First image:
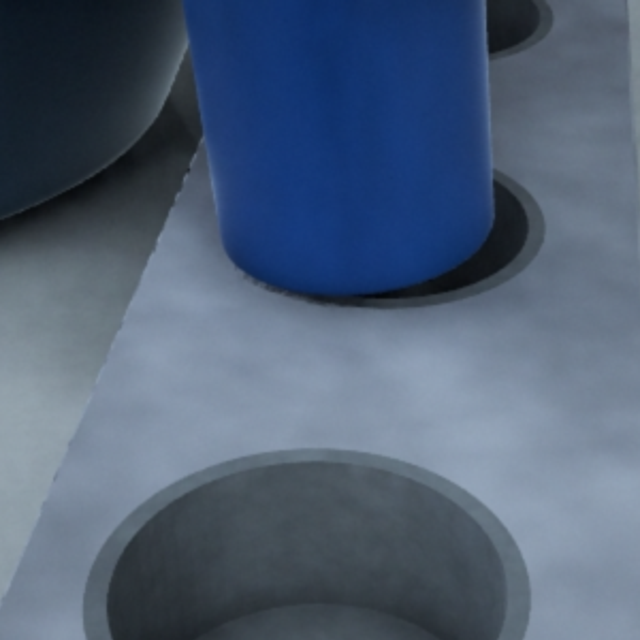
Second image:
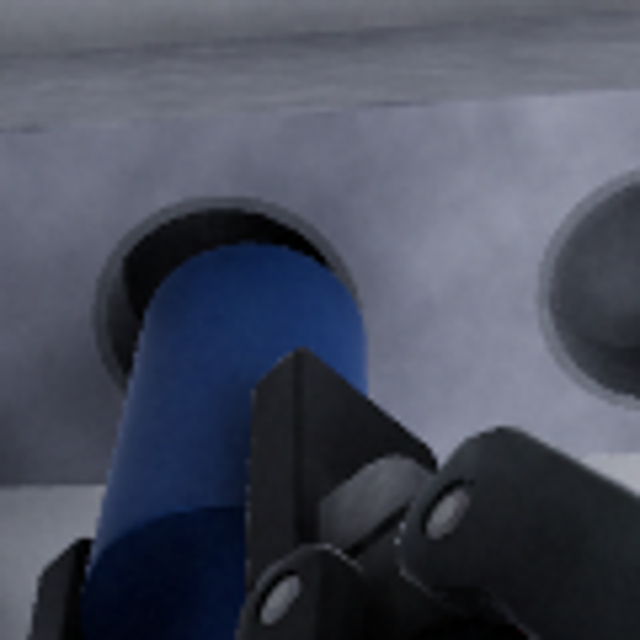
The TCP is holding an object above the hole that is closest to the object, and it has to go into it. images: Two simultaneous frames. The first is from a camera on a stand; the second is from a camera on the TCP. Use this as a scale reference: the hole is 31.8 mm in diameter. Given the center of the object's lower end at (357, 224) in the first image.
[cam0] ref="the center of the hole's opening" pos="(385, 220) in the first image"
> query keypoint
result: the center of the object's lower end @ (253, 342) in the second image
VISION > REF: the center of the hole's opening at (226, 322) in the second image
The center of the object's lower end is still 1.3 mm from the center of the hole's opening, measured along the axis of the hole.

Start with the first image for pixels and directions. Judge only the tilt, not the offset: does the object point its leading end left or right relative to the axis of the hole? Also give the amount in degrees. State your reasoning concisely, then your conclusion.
Leading end at (357, 224)
20 mm back along its center line: (340, 52)
If it were straight, that would be at (357, 52)
The difference has a component of 17.0 px left
At about 9.93 px/mm, that's 17.0 / 9.93 = 1.7 mm
Its rear end leans asin(1.7 / 20) = 5° that way, so its leading end points right
So: 5° right
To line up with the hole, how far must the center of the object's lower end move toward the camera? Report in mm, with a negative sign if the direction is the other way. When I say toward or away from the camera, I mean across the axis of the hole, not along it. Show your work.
The first image: leading end at (357, 224), hole at (385, 220)
The second image: leading end at (253, 342), hole at (226, 322)
Let g be the gap along the axis, d the offset away from the first image's camera, and s the offset to the right in the first image
s ≈ -3.0 mm
In the first image it looks -0.5 mm out along the axis: 0.86 g + 0.5 d + 0.01 s = -0.5
In the second image it looks 4.0 mm across the axis (right is positive): -0.93 d - 0.36 s = 4.0
Solving: g = 1.3 mm, d = -3.1 mm
So: -3.1
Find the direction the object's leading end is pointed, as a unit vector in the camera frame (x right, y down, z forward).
[0.05, 0.81, 0.58]
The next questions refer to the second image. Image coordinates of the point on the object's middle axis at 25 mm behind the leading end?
(243, 443)
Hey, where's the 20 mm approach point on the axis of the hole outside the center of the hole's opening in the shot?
(214, 386)
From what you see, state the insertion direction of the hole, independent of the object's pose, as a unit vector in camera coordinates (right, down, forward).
[0.07, -0.24, 0.97]
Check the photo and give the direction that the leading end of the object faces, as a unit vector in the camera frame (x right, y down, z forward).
[0.06, -0.32, 0.95]
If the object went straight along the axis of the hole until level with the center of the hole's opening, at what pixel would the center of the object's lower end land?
(254, 338)
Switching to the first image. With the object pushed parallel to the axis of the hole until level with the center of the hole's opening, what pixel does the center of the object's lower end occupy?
(357, 234)
